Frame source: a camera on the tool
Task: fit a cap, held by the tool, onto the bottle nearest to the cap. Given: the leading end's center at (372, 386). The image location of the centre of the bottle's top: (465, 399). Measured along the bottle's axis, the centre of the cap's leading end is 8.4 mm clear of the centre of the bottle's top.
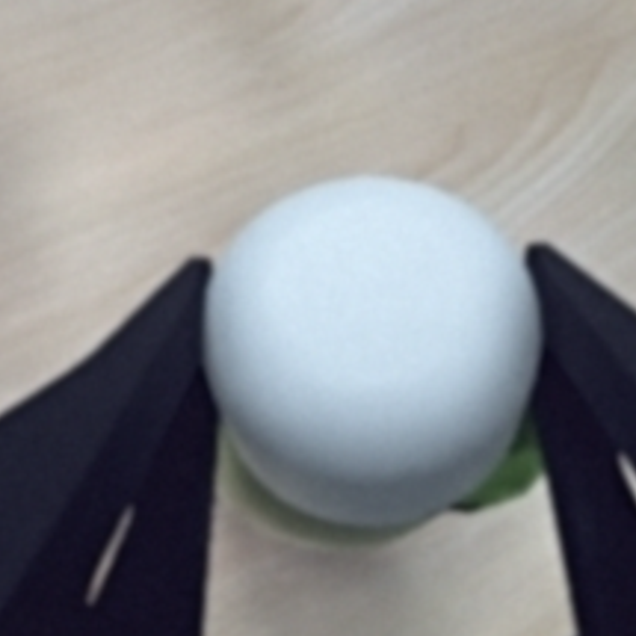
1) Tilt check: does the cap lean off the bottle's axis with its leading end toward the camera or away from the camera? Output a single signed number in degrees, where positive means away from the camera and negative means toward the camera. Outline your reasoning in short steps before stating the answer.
Leading end at (372, 386)
30 mm back along its center line: (372, 283)
If it were straight, that would be at (432, 362)
The difference has a component of 26.4 px toward the camera
At about 8.3 px/mm, that's 26.4 / 8.3 = 3.2 mm
Its tail end leans asin(3.2 / 30) = 6° that way, so its leading end points away from the camera
Answer: 6
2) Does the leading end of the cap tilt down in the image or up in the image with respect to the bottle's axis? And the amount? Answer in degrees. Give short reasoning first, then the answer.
Leading end at (372, 386)
30 mm back along its center line: (372, 283)
If it were straight, that would be at (432, 362)
The difference has a component of 93.8 px up in the image
At about 8.43 px/mm, that's 93.8 / 8.43 = 11.1 mm
Its tail end leans asin(11.1 / 30) = 22° that way, so its leading end points down in the image
Answer: Down, 22 deg
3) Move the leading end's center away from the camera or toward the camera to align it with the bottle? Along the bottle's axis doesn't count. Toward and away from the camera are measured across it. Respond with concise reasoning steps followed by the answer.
Leading end at (372, 386), bottle at (465, 399)
Gap along the axis ≈ 8.4 mm
Pushed straight on, it lands at (359, 391)
Its miss has a component of 98.1 px toward the camera
Scale that way ≈ 6.17 px/mm
Offset = 98.1 / 6.17 = 15.9 mm
Answer: Away
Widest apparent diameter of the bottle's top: 226 px
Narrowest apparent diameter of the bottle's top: 219 px
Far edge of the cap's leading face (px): (506, 338)
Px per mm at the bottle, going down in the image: 6.1
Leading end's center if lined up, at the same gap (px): (483, 394)
